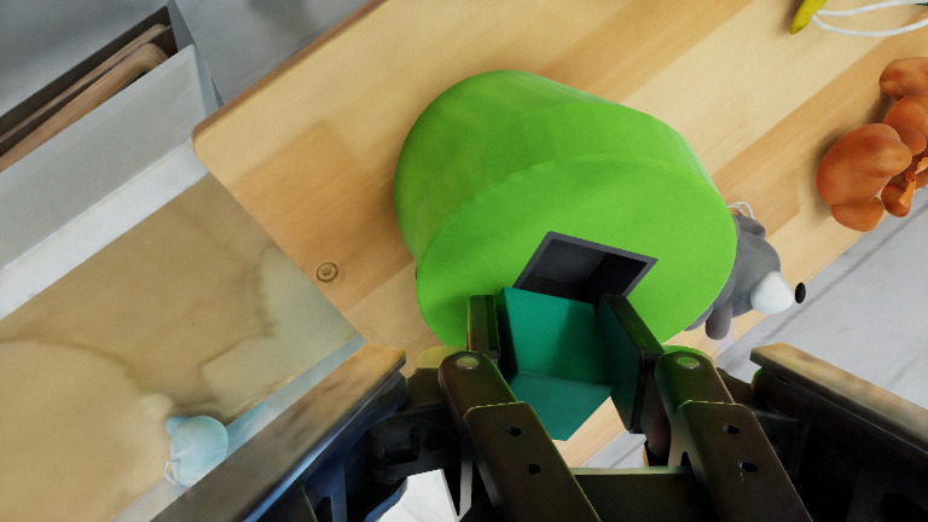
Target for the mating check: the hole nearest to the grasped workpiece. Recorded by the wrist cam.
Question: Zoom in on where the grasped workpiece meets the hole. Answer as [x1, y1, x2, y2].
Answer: [410, 102, 830, 522]
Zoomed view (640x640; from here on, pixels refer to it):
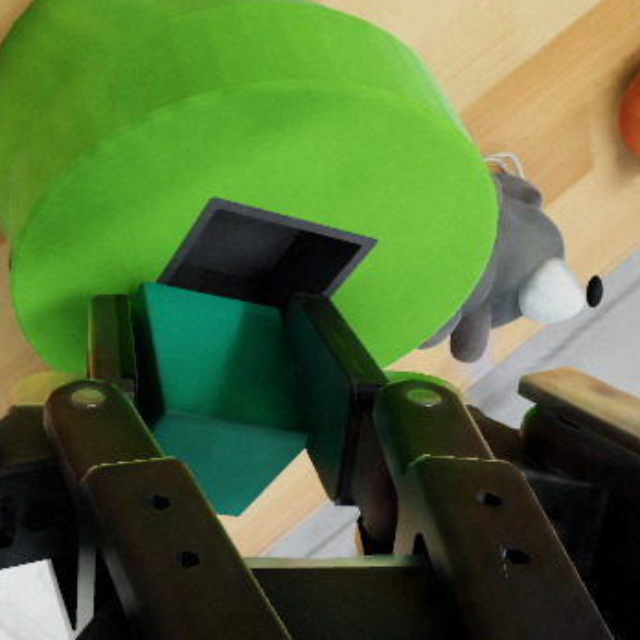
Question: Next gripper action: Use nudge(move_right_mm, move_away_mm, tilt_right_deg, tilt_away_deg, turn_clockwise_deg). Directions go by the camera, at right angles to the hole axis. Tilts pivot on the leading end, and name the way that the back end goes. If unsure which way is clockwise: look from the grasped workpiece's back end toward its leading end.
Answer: nudge(15.8, -11.2, -1, 0, 0)
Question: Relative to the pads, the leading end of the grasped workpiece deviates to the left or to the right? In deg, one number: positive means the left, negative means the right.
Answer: 2.6
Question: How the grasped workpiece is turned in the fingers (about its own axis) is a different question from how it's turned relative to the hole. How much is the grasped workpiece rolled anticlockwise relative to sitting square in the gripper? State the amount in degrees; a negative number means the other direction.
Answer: -18.2
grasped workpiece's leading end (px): [179, 340]
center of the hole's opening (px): [250, 281]
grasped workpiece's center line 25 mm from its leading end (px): [201, 449]
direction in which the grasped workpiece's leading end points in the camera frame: [-0.08, -0.70, 0.70]
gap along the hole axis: 1.6 mm
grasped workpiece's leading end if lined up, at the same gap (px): [252, 288]
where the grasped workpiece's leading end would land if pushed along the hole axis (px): [178, 334]
